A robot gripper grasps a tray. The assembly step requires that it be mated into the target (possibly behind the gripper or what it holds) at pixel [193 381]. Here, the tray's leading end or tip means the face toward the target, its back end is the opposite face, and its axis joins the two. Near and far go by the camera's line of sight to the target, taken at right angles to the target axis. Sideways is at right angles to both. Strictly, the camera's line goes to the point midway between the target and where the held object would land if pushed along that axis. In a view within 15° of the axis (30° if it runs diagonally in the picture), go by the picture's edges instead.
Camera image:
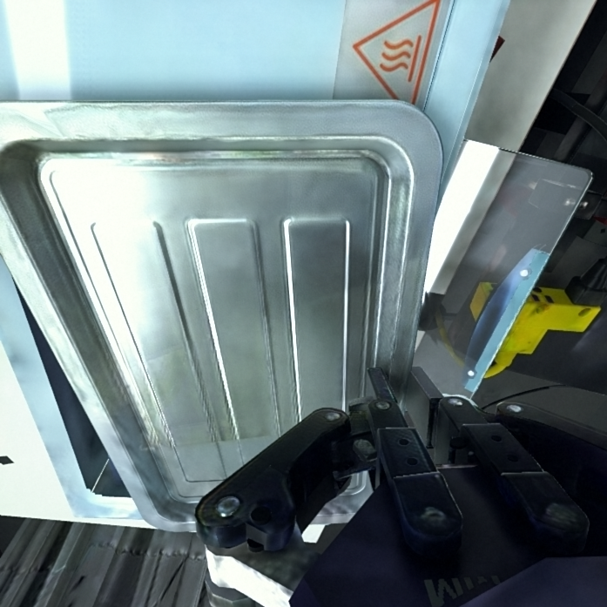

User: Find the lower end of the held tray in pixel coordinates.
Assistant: (250, 377)
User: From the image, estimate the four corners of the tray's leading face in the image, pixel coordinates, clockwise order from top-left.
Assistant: (18, 147), (396, 145), (366, 492), (172, 502)
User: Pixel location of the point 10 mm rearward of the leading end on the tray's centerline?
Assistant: (248, 392)
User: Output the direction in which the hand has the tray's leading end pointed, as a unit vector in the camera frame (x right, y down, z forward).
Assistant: [-0.06, -0.56, 0.82]
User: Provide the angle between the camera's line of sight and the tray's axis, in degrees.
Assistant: 42°
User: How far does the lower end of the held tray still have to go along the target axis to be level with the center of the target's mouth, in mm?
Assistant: 5.6 mm
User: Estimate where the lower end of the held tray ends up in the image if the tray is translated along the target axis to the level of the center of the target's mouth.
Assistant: (252, 370)
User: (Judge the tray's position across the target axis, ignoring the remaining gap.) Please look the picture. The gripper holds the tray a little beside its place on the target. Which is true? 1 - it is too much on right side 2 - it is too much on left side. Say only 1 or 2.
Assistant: 1
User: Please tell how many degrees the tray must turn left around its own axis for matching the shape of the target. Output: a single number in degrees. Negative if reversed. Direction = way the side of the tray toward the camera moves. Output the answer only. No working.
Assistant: -10
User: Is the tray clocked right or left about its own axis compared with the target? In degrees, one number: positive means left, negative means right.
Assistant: 10
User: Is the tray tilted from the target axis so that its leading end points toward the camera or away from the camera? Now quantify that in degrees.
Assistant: Away, 1°
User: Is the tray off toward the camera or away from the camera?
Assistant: toward the camera
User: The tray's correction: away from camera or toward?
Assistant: Away from the camera.
